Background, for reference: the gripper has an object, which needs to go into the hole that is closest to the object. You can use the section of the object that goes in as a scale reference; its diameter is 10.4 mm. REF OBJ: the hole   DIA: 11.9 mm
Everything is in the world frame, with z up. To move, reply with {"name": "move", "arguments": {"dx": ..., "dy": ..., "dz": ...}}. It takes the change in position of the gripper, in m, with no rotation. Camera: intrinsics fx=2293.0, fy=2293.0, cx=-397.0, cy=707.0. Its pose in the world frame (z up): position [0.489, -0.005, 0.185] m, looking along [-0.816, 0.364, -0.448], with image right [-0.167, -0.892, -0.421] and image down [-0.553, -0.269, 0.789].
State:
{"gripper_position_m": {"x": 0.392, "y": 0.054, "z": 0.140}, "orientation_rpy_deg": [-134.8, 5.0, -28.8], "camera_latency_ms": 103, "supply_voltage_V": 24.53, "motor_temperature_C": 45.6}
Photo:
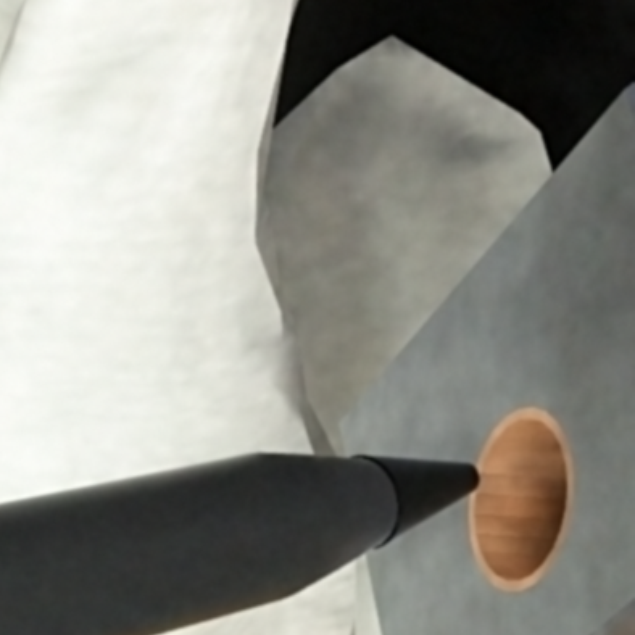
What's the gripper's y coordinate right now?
0.054
